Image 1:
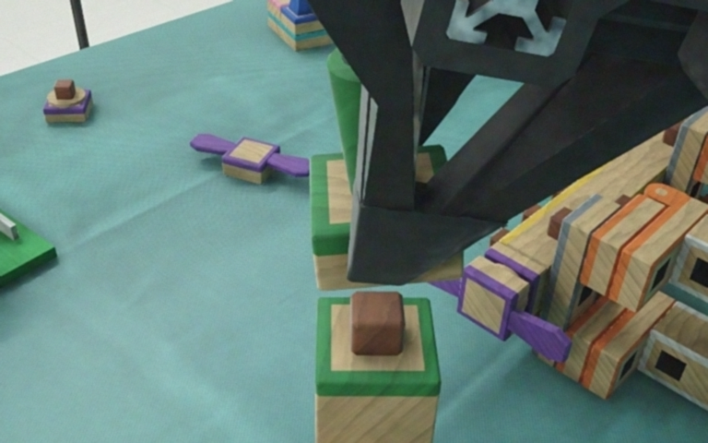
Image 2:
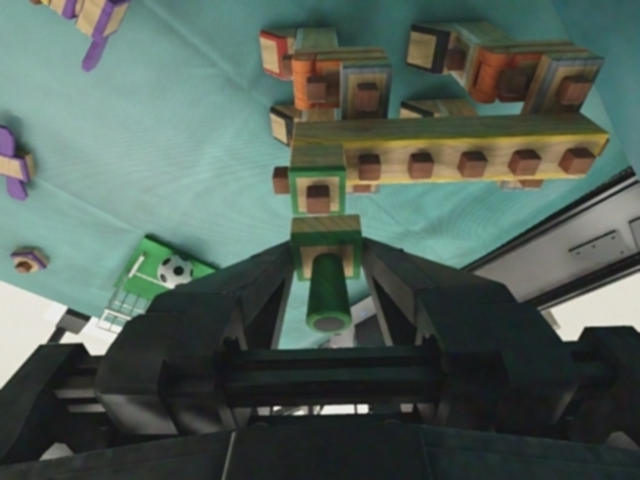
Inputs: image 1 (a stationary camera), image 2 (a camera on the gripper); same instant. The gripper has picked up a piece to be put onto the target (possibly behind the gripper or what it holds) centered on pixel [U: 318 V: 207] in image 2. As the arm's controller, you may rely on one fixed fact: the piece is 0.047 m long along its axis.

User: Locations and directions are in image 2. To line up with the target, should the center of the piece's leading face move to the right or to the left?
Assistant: left
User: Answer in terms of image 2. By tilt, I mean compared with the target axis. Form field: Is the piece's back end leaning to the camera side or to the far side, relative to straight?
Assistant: The back end leans 5° to the far side.
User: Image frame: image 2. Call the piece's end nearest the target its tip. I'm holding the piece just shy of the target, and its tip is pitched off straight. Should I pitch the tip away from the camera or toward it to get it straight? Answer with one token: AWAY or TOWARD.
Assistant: AWAY
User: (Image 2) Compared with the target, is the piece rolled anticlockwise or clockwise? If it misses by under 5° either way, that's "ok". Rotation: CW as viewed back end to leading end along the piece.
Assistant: ok
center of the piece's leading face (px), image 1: (384, 242)
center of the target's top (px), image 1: (378, 305)
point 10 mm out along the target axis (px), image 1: (379, 275)
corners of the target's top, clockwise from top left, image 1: (352, 288), (401, 288), (404, 323), (353, 323)
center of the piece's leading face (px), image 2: (326, 236)
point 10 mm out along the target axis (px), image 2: (318, 218)
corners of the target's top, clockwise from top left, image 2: (305, 197), (329, 197), (329, 215), (307, 216)
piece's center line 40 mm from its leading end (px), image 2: (328, 308)
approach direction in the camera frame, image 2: [0.00, -0.69, 0.73]
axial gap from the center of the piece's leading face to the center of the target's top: 24 mm
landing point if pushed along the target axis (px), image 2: (326, 206)
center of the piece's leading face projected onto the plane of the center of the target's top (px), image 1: (379, 317)
